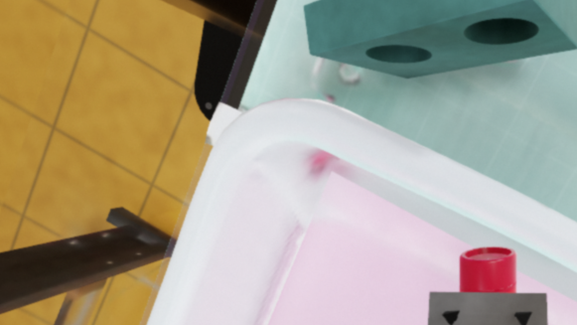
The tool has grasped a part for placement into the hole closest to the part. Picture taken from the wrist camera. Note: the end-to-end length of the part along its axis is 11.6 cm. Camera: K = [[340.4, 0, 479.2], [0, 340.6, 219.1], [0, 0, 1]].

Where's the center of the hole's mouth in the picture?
[501, 32]

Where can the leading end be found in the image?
[488, 252]

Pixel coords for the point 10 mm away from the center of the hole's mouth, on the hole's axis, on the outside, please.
[502, 59]

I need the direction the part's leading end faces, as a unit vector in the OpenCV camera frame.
[-0.05, -0.99, -0.14]

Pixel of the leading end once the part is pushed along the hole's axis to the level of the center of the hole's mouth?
[479, 40]

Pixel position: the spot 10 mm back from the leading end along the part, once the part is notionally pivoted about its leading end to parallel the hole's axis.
[488, 272]

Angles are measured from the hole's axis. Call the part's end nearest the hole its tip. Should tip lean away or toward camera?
toward

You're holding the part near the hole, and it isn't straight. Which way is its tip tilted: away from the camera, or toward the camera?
away

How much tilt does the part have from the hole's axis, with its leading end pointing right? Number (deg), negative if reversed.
-0.3

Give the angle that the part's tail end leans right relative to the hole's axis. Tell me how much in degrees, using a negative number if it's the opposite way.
0.3

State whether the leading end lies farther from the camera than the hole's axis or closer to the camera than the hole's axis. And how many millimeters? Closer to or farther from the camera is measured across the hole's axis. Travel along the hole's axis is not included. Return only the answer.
7.9 mm farther

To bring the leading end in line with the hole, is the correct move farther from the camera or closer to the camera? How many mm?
7.9 mm closer
